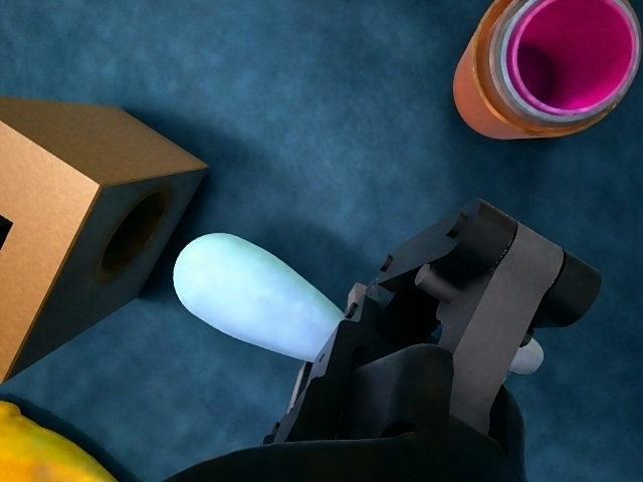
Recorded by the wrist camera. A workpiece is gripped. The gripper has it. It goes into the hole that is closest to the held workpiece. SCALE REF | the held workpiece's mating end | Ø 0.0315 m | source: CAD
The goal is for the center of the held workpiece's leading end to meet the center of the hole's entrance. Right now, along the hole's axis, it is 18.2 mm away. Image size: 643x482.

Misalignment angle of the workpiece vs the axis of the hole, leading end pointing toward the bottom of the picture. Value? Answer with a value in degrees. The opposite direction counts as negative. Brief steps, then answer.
Leading end at (179, 255)
50 mm back along its center line: (306, 324)
If it were straight, that would be at (302, 334)
The difference has a component of 10.5 px toward the top of the picture
At about 2.92 px/mm, that's 10.5 / 2.92 = 3.6 mm
Its back end leans asin(3.6 / 50) = 4° that way, so its leading end points toward the bottom of the picture
=> 4

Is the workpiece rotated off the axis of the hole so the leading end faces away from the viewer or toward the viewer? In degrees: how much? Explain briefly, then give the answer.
If it were straight, the workpiece would be seen about 78° from end-on
It's seen about 84° from end-on
Its back end leans 84 - 78 = 6° away from the viewer, so its leading end points toward the viewer
=> toward, 6 deg

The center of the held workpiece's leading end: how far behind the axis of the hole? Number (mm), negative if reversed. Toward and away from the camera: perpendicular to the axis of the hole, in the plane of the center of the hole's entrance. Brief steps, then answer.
Leading end at (179, 255), hole at (135, 232)
Gap along the axis ≈ 18.2 mm
Pushed straight in, it lands at (135, 226)
Its miss has a component of 4.1 px toward the viewer
Scale that way ≈ 0.92 px/mm
Offset = 4.1 / 0.92 = 4.5 mm
=> -4.5

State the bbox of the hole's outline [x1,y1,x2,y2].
[101, 191, 165, 273]

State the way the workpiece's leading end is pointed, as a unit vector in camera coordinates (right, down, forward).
[-0.86, -0.49, -0.12]

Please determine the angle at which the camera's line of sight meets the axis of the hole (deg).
73 deg
